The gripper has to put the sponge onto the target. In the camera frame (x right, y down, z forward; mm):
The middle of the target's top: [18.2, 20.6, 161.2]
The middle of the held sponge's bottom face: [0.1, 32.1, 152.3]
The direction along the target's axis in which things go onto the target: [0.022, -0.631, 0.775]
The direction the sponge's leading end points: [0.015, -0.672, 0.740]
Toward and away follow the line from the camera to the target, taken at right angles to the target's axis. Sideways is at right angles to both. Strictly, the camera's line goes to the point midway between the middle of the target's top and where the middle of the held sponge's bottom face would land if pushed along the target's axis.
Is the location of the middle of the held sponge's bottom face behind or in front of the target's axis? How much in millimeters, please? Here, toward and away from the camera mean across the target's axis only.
behind, 2.3 mm
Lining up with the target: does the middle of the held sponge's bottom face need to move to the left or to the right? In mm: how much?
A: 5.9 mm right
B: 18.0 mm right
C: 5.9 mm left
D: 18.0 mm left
B
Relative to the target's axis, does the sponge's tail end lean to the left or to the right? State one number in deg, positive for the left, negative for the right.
0
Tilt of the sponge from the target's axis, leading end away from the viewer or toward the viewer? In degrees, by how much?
toward, 3°
